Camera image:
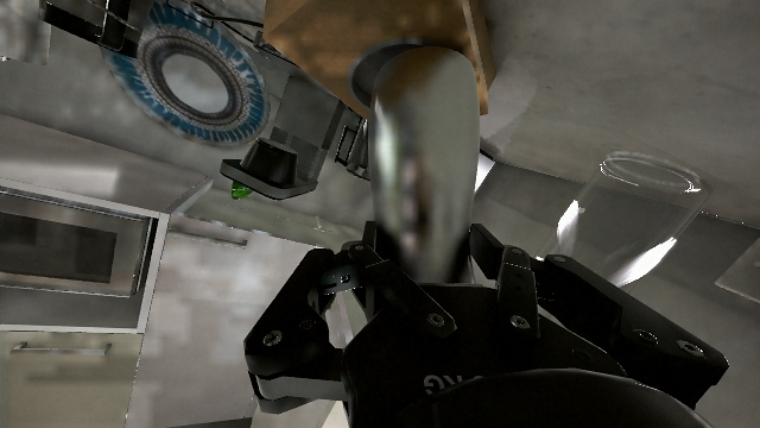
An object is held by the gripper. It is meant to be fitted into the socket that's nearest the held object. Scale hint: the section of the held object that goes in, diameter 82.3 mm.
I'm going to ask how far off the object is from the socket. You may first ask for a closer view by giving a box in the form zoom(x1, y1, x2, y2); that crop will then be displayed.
zoom(250, 0, 670, 420)
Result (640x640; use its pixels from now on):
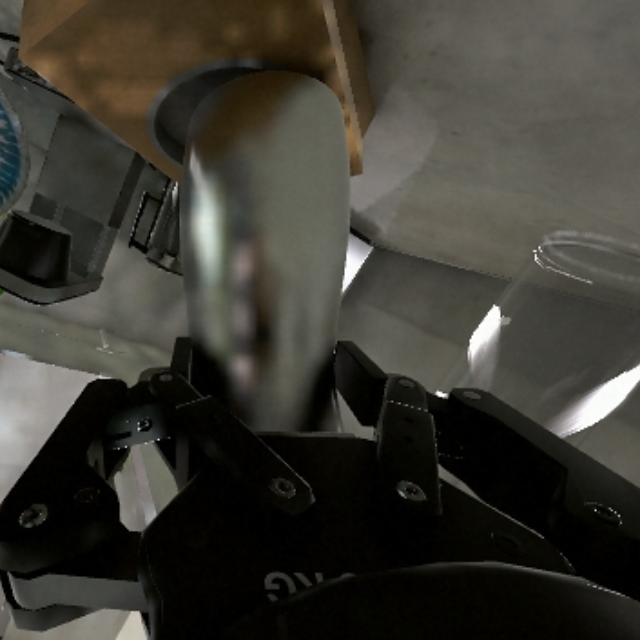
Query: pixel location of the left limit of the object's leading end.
[191, 133]
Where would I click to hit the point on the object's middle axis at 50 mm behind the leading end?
[261, 218]
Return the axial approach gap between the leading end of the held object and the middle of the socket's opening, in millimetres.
4.4 mm
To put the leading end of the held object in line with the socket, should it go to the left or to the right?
Left
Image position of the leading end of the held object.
[262, 129]
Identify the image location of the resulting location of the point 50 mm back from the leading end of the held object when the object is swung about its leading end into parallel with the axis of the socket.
[262, 218]
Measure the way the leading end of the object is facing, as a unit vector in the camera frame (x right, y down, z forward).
[0.04, -0.99, 0.09]
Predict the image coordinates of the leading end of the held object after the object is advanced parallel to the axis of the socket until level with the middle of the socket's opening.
[262, 121]
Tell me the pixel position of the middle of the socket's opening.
[231, 133]
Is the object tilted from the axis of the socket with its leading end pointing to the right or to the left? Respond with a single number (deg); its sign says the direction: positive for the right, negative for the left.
1
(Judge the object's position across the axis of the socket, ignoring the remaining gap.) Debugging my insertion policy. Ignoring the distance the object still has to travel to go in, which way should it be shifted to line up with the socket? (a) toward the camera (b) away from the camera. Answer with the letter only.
b
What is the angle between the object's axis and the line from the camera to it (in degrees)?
55°
